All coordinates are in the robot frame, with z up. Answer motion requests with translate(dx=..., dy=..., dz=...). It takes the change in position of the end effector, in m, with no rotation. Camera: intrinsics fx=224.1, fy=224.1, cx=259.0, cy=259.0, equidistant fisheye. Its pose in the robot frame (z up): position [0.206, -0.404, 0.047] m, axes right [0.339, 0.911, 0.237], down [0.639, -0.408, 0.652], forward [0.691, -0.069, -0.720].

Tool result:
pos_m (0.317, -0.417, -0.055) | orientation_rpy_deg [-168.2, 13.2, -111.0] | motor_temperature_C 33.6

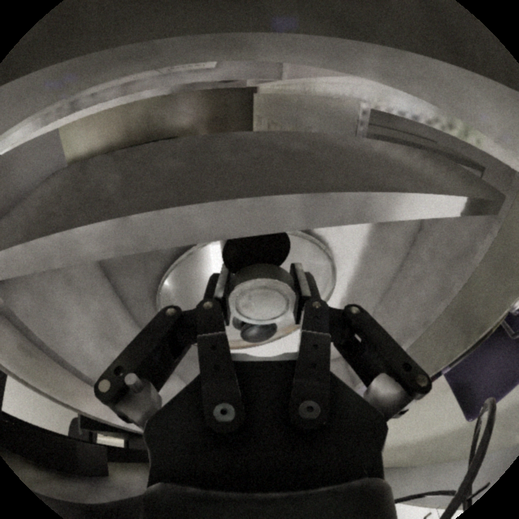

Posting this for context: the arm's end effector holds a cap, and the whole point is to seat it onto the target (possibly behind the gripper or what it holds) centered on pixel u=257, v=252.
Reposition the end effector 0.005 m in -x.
translate(dx=-0.005, dy=0.000, dz=0.000)

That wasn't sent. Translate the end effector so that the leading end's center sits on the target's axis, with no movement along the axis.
translate(dx=-0.021, dy=0.007, dz=0.000)
